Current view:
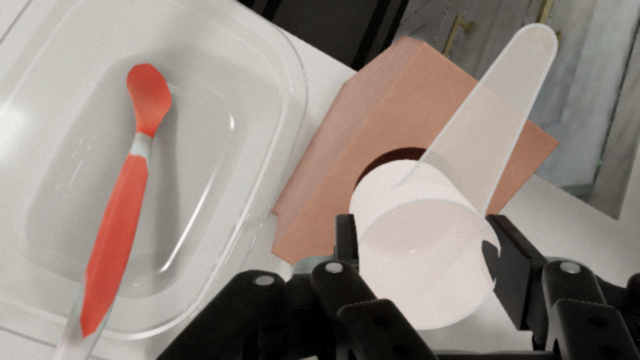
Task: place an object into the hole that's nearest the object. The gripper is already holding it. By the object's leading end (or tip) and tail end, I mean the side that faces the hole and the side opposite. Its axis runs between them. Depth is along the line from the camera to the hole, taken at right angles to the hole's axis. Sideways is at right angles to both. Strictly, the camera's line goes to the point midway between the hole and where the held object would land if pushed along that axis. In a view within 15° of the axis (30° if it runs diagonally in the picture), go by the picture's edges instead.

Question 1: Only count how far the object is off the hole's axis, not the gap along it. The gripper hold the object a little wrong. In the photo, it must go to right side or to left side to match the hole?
Right side

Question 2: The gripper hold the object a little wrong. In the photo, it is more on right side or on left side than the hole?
Left side
